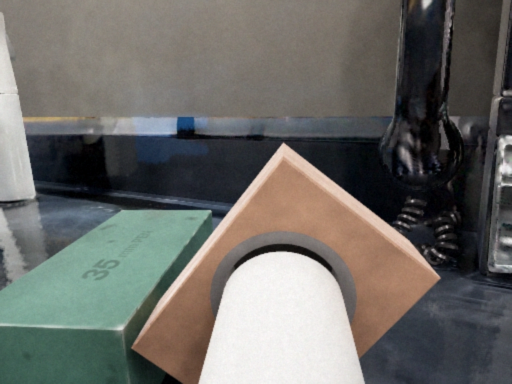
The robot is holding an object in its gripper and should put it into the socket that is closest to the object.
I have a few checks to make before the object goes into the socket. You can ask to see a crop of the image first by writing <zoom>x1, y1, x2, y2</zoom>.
<zoom>200, 174, 410, 384</zoom>
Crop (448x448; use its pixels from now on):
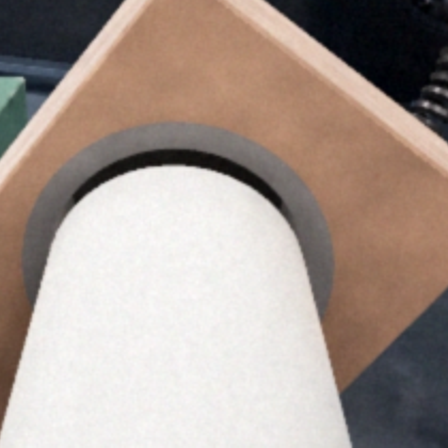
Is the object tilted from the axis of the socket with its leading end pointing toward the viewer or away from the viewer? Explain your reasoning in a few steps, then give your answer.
Leading end at (175, 279)
20 mm back along its center line: (174, 357)
If it were straight, that would be at (174, 351)
The difference has a component of 6.5 px away from the viewer
At about 5.97 px/mm, that's 6.5 / 5.97 = 1.1 mm
Its rear end leans asin(1.1 / 20) = 3° that way, so its leading end points toward the viewer
So: toward
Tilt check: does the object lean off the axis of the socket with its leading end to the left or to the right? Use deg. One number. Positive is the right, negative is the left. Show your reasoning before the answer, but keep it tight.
Leading end at (175, 279)
20 mm back along its center line: (174, 357)
If it were straight, that would be at (174, 351)
The difference has a component of 0.2 px to the right
At about 6.84 px/mm, that's 0.2 / 6.84 = 0.0 mm
Its rear end leans asin(0.0 / 20) = 0° that way
So: 0
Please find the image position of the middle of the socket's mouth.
(175, 269)
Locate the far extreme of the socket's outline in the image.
(174, 380)
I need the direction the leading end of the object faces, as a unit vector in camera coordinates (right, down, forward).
[0.07, -0.30, 0.95]
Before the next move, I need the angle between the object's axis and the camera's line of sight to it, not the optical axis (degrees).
34
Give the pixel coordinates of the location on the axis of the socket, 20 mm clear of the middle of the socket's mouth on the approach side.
(175, 338)
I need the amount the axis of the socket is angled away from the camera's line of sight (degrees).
30
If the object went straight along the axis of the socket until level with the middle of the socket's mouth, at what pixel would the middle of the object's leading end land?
(175, 271)
